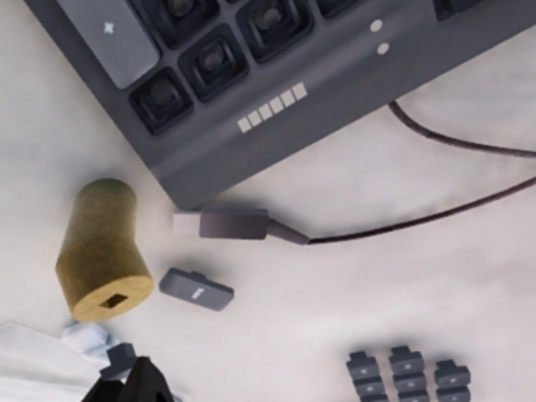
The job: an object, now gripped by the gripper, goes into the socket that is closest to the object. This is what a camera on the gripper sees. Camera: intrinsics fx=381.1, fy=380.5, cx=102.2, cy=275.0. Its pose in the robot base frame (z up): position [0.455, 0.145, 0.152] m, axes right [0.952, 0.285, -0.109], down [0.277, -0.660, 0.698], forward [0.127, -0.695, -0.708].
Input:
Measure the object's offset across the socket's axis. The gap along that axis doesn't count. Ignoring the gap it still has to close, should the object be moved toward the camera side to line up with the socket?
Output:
Yes
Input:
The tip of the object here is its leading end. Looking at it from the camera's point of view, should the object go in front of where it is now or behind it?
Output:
front
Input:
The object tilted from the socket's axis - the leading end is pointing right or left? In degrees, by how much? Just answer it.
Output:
3° right
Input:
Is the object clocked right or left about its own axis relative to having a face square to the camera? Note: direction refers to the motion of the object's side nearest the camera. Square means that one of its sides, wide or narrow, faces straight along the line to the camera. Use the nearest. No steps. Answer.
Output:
left
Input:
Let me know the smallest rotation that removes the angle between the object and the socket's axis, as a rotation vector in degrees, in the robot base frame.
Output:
[-4, 1, 2]
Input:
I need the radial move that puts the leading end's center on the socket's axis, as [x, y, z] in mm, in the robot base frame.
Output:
[-1.9, 15.6, 3.8]
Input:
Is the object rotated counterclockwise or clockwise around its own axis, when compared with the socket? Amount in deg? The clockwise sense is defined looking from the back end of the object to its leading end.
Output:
Can't tell exactly from this view: somewhere between 19° clockwise and 11° counterclockwise. A closer look or another angle would help.
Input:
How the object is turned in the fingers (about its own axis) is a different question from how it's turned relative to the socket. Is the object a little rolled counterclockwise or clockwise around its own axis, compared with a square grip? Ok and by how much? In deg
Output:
Can't tell exactly from this view: somewhere between 25° clockwise and 5° counterclockwise. A closer look or another angle would help.
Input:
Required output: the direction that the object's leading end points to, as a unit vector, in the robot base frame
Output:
[-0.49, 0.22, -0.85]
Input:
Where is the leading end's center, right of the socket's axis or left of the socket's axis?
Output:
left
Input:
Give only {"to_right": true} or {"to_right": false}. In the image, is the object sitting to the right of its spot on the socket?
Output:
{"to_right": false}
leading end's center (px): (119, 346)
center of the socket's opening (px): (113, 301)
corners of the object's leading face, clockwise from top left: (105, 350), (122, 342), (132, 343), (116, 350)
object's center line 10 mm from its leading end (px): (127, 370)
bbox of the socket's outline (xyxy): [97, 293, 129, 308]
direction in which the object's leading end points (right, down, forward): [-0.31, -0.87, 0.38]
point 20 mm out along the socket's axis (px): (133, 348)
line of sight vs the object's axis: 78°
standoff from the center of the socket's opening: 13.3 mm
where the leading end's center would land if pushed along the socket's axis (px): (107, 318)
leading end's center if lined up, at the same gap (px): (126, 331)
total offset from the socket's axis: 16.2 mm
